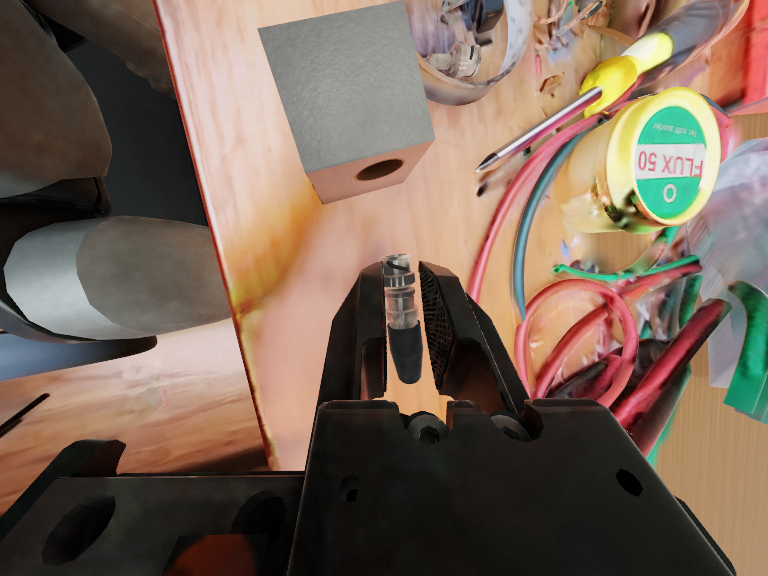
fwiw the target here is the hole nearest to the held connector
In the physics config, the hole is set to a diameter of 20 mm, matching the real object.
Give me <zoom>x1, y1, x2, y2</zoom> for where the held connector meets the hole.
<zoom>270, 130, 570, 430</zoom>
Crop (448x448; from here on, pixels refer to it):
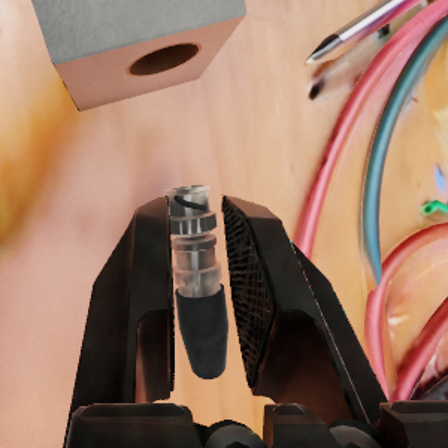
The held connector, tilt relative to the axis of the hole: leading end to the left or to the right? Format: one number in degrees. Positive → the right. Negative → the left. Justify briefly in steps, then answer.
Leading end at [187, 187]
50 mm back along its center line: [206, 344]
If it were straight, that would be at [230, 342]
The difference has a component of 24.9 px to the left
At about 3.18 px/mm, that's 24.9 / 3.18 = 7.8 mm
Its tail end leans asin(7.8 / 50) = 9° that way, so its leading end points to the right
Final answer: 9
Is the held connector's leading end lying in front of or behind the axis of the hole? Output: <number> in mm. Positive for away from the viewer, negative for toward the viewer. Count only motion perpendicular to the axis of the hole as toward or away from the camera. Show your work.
Leading end at [187, 187], hole at [163, 60]
Gap along the axis ≈ 35.1 mm
Pushed straight in, it lands at [151, 61]
Its miss has a component of 3.1 px toward the viewer
Scale that way ≈ 1.12 px/mm
Offset = 3.1 / 1.12 = 2.8 mm
Final answer: -2.8
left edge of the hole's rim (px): [129, 72]
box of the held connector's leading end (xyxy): [164, 184, 209, 190]
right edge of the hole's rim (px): [198, 49]
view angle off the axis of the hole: 74°
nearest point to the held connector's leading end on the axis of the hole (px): [197, 183]
